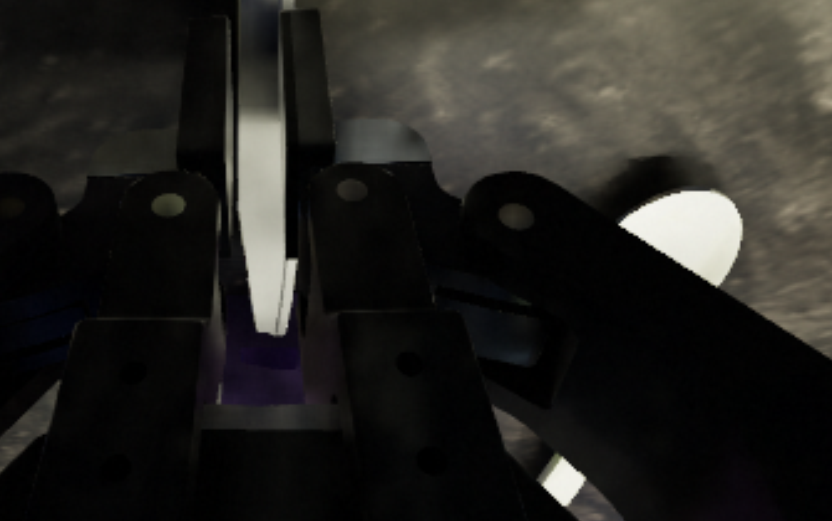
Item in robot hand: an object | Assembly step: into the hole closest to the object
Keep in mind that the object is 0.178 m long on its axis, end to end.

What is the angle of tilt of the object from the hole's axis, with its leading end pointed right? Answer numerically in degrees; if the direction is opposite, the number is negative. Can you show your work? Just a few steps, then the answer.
Leading end at (270, 330)
50 mm back along its center line: (271, 143)
If it were straight, that would be at (267, 153)
The difference has a component of 3.5 px right
At about 5.43 px/mm, that's 3.5 / 5.43 = 0.6 mm
Its back end leans asin(0.6 / 50) = 1° that way, so its leading end points left
=> -1

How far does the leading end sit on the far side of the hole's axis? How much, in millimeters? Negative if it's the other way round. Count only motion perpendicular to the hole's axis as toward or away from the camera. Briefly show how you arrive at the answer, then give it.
Leading end at (270, 330), hole at (268, 358)
Gap along the axis ≈ 9.5 mm
Pushed straight in, it lands at (271, 357)
Its miss has a component of 1.2 px to the far side
Scale that way ≈ 3.5 px/mm
Offset = 1.2 / 3.5 = 0.3 mm
=> +0.3

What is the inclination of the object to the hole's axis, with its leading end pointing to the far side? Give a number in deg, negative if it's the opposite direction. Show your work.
If it were straight, the object would be seen about 40° from end-on
It's seen about 43° from end-on
Its back end leans 43 - 40 = 3° to the far side, so its leading end points to the near side
=> -3
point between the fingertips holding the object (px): (257, 62)
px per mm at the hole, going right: 4.3
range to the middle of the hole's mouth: 18.3 cm
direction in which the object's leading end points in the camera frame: [0.03, 0.81, 0.59]
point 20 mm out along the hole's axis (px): (267, 300)
